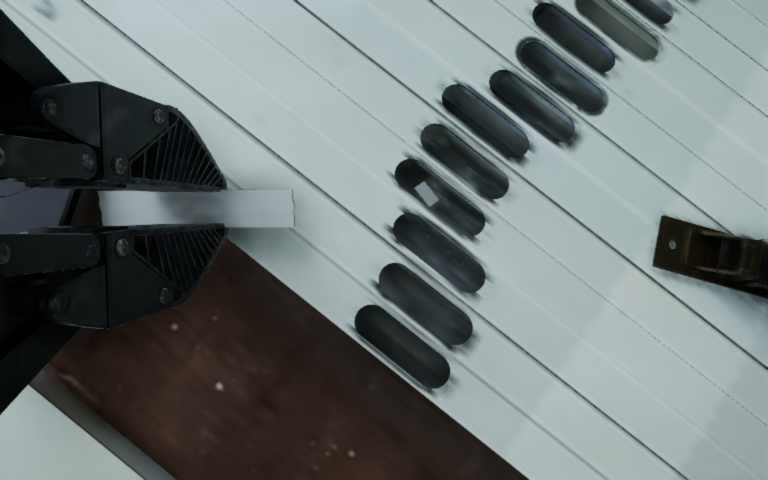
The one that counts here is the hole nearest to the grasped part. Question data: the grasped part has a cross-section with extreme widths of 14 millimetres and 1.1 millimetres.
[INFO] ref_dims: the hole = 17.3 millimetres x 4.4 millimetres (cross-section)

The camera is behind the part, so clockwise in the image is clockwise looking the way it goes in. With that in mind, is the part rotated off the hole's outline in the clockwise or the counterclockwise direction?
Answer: It's rotated off in the counterclockwise direction.
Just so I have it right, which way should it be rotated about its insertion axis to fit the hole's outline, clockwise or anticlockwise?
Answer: Clockwise
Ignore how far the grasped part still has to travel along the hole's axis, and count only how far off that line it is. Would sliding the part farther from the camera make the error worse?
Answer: Yes
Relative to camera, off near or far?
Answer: Far
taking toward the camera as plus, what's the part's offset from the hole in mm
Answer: -9.2 mm
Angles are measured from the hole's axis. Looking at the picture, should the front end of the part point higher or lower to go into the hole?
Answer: higher
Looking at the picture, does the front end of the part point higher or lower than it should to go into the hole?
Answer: lower
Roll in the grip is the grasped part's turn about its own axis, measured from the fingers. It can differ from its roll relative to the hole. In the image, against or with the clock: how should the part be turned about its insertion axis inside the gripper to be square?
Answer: with the clock
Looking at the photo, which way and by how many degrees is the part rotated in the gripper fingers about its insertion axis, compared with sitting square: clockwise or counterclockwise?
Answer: counterclockwise, 11°
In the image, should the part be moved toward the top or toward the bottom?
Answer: Bottom
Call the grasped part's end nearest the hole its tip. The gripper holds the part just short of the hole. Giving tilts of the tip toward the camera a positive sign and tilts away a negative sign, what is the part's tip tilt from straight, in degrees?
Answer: -10°
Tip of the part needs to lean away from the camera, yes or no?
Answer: No
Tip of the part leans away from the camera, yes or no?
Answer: Yes
